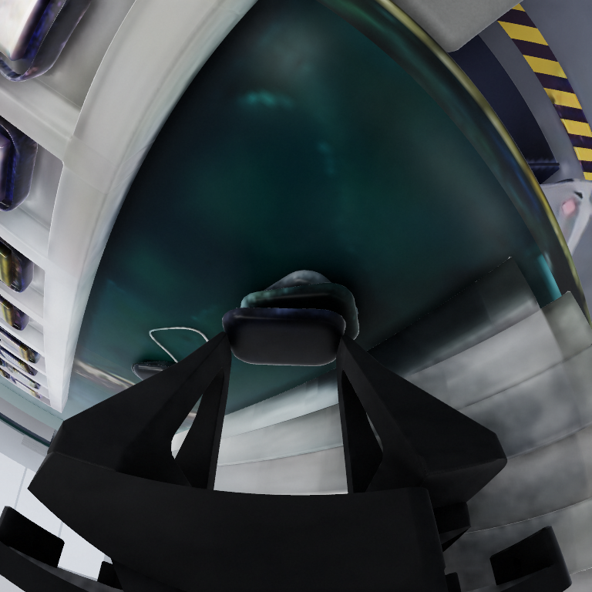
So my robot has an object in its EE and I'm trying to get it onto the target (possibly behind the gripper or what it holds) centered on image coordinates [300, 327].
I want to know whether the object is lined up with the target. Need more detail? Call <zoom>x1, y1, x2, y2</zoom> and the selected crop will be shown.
<zoom>140, 200, 410, 470</zoom>
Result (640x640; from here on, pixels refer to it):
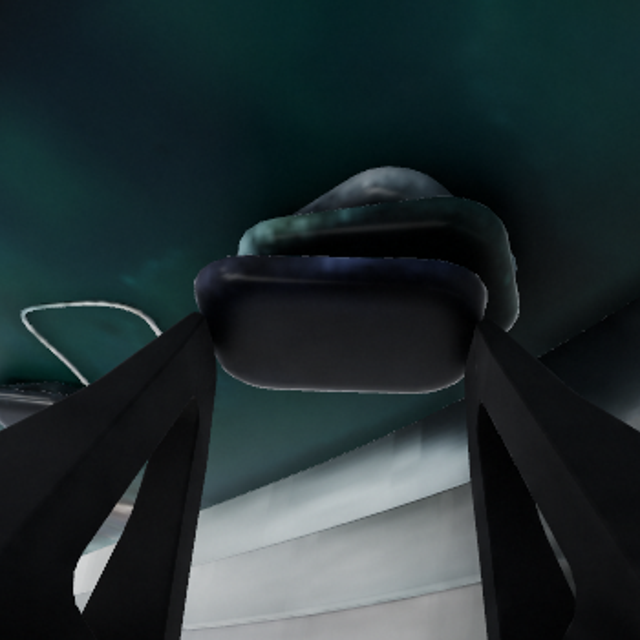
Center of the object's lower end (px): (341, 327)
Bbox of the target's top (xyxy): [228, 216, 515, 365]
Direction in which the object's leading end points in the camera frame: [0.03, -0.76, 0.65]
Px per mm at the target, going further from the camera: 3.5
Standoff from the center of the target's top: 6 mm
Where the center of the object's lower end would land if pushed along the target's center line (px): (345, 297)
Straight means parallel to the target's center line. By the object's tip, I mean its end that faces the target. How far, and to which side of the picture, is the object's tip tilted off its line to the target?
3° to the left
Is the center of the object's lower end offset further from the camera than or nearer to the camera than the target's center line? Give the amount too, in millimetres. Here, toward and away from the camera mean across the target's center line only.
0 mm
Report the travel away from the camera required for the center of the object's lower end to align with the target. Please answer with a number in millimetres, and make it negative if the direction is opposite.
0
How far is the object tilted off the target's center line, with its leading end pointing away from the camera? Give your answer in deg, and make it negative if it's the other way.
-3
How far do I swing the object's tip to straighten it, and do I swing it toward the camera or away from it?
3°, away from the camera
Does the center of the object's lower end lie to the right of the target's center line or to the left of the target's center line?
Left
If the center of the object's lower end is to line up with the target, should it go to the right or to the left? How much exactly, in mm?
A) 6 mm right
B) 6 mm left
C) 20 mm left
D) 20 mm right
A
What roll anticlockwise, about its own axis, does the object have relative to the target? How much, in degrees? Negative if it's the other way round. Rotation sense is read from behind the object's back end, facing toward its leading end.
-15
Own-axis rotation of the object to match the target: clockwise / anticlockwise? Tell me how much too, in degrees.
15 degrees anticlockwise
